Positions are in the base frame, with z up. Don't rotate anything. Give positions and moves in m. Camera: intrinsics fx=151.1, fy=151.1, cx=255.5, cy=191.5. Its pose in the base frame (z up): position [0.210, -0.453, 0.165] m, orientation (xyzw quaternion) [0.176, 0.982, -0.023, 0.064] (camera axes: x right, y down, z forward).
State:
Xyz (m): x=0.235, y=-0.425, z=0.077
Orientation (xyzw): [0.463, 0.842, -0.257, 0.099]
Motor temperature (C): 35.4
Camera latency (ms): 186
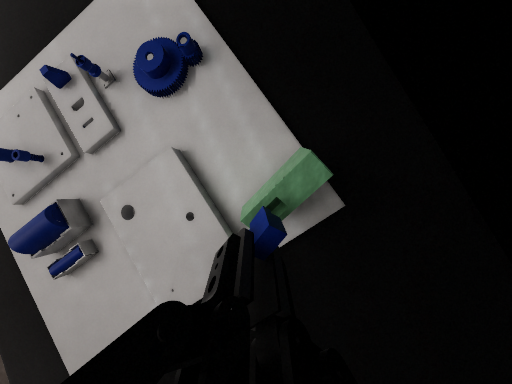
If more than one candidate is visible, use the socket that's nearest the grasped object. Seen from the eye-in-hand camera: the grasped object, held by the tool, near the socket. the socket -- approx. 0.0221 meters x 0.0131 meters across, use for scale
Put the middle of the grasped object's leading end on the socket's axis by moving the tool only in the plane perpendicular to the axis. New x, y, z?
x=0.227, y=-0.421, z=0.075
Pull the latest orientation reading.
[0.463, 0.842, -0.257, 0.099]
